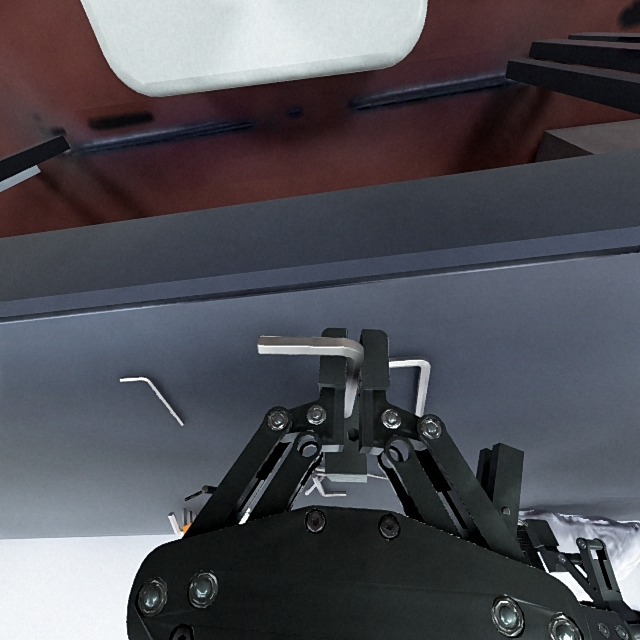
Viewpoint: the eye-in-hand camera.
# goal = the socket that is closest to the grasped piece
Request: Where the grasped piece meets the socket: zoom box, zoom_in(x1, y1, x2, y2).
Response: zoom_in(310, 350, 410, 450)
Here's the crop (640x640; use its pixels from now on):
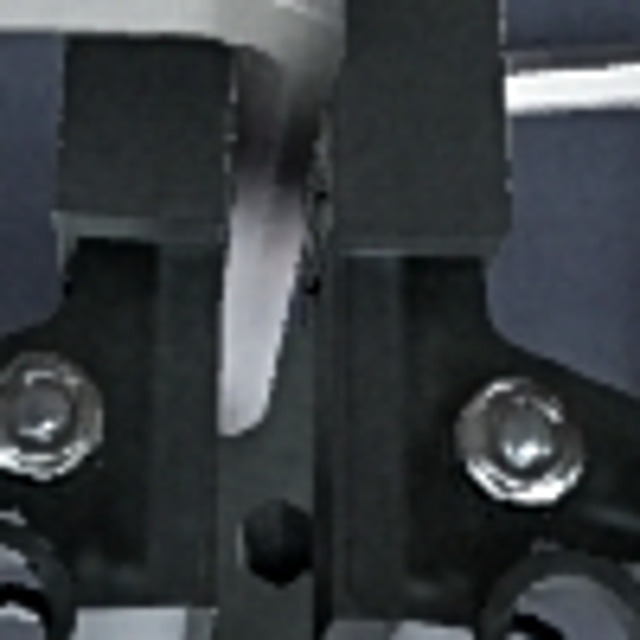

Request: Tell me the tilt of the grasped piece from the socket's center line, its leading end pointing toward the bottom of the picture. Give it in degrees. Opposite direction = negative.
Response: -1

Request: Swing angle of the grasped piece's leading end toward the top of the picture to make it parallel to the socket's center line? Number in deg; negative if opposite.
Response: -1

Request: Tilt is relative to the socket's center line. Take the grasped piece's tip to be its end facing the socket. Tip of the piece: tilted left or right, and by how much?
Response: Left by 5°

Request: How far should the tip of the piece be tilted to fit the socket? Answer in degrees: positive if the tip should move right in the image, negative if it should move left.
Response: +5°

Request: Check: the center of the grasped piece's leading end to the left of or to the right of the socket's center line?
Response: left

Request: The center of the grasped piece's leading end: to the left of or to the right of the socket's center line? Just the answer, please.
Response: left

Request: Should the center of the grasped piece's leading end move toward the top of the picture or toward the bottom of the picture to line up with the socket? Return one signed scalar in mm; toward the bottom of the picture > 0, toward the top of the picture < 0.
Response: 4

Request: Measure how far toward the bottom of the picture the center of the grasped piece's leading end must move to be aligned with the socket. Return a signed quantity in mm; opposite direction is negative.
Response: 4

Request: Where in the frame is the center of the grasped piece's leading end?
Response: (229,398)

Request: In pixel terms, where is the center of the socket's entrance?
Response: (278,542)

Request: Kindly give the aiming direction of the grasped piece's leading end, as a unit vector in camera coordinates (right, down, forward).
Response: [0.03, 0.50, 0.86]

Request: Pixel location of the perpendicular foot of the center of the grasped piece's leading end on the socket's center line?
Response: (267,454)
